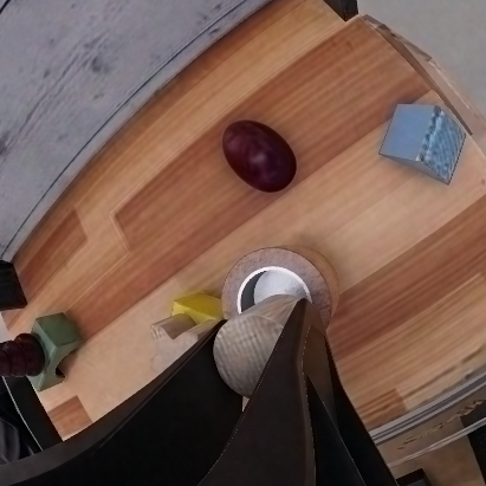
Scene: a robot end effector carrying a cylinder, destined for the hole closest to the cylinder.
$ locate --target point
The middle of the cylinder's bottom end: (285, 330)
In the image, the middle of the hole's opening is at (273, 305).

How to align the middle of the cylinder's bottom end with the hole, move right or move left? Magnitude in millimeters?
left, 9 mm
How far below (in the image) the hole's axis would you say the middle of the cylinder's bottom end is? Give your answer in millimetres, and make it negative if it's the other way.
+6
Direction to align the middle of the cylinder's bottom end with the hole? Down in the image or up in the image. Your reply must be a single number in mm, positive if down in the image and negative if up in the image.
-6
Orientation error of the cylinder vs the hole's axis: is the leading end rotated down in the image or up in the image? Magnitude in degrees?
up, 2.0 degrees
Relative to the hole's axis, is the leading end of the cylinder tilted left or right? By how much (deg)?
right, 3.6 degrees
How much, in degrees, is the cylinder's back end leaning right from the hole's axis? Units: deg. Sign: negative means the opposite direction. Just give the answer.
-3.6
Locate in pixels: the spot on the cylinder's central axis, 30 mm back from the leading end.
(254, 359)
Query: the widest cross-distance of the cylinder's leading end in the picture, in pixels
75 px
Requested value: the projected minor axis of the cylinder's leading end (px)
68 px
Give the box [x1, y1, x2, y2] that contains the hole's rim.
[240, 269, 308, 339]
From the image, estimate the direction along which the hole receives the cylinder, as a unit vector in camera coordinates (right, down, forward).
[0.35, -0.03, 0.94]
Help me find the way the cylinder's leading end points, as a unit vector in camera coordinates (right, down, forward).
[0.41, -0.07, 0.91]
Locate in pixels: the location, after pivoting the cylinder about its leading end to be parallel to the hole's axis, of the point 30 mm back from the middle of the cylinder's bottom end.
(260, 357)
